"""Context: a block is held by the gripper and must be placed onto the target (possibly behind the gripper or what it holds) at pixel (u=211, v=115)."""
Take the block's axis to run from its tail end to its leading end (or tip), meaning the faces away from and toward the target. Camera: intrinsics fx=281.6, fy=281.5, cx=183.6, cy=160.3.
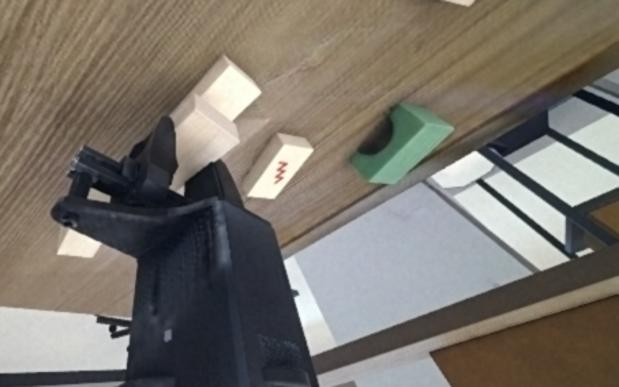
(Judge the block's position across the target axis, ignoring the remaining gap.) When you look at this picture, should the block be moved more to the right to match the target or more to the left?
right
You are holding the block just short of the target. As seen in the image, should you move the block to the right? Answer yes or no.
Yes
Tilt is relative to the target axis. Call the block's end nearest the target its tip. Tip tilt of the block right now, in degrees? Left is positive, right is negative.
-9.2°
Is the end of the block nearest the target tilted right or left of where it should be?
right
